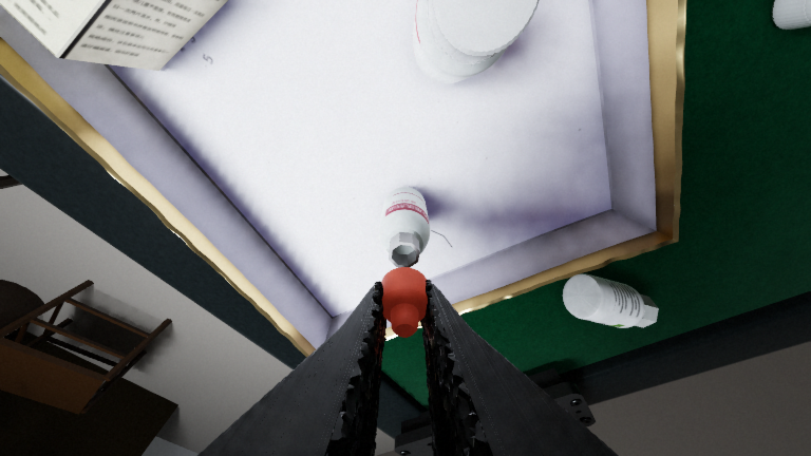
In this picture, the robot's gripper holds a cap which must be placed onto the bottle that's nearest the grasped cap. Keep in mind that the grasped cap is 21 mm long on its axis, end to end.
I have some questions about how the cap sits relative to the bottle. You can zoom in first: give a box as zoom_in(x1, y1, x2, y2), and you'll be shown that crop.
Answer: zoom_in(350, 220, 490, 360)
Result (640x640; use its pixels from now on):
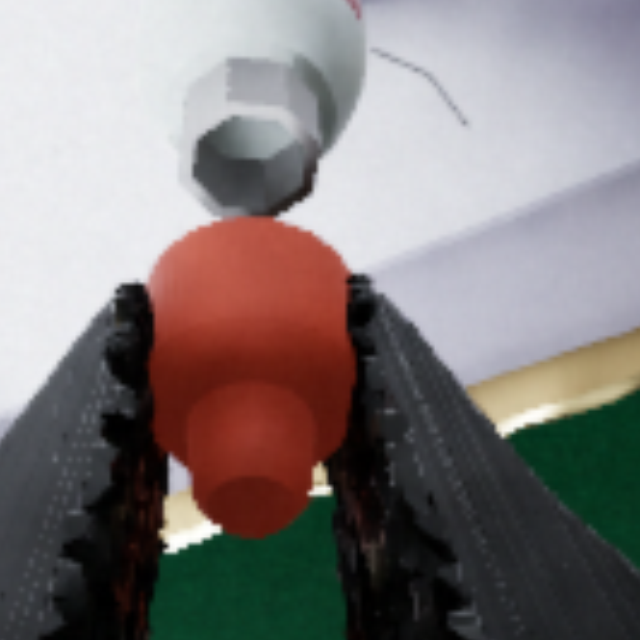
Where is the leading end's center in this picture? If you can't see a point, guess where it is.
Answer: (249, 301)
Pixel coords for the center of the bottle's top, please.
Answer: (249, 165)
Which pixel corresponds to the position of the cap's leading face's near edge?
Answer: (249, 215)
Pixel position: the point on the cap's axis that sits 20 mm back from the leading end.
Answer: (251, 494)
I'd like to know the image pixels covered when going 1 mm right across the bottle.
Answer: 10.3
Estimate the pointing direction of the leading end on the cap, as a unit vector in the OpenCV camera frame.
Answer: [-0.01, -0.48, 0.87]
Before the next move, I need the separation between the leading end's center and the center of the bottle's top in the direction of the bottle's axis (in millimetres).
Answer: 13.4 mm
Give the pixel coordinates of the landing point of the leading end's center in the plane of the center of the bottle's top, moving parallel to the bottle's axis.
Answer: (249, 208)
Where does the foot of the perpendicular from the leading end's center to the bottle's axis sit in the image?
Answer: (249, 254)
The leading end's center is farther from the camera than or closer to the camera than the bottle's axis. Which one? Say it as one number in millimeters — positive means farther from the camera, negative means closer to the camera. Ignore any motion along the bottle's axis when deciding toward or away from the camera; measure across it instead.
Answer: 5.2
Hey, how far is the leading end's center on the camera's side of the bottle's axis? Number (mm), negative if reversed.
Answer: -5.2
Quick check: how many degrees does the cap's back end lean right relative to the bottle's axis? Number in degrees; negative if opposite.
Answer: 0
